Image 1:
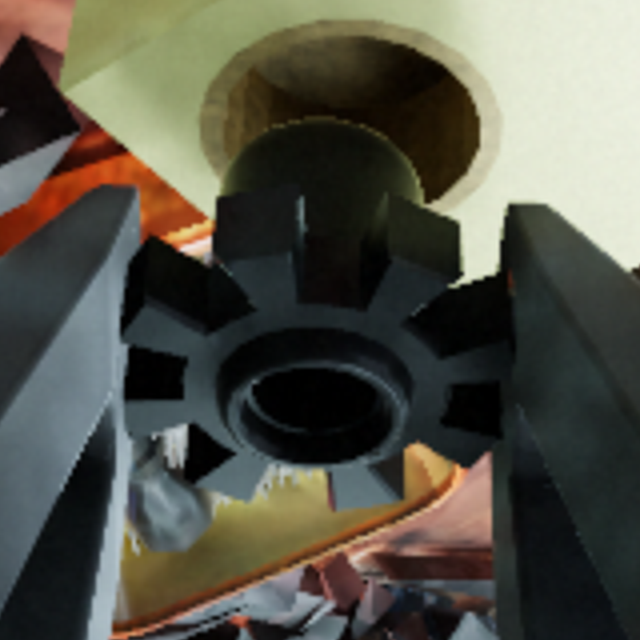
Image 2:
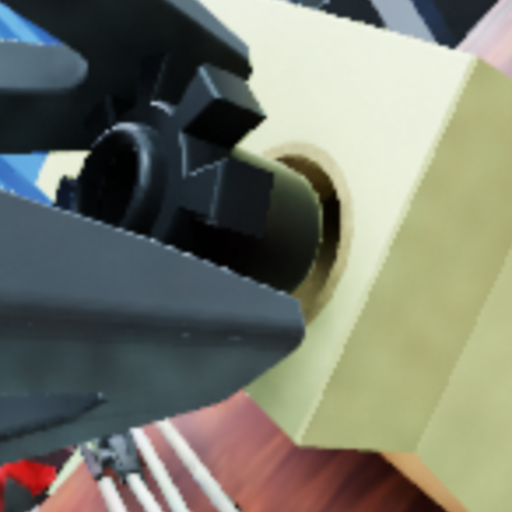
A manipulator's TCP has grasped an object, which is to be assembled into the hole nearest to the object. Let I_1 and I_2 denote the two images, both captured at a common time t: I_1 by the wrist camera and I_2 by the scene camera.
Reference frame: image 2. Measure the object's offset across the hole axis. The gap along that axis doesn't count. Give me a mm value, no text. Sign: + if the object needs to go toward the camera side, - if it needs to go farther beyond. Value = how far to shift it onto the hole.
-3.1
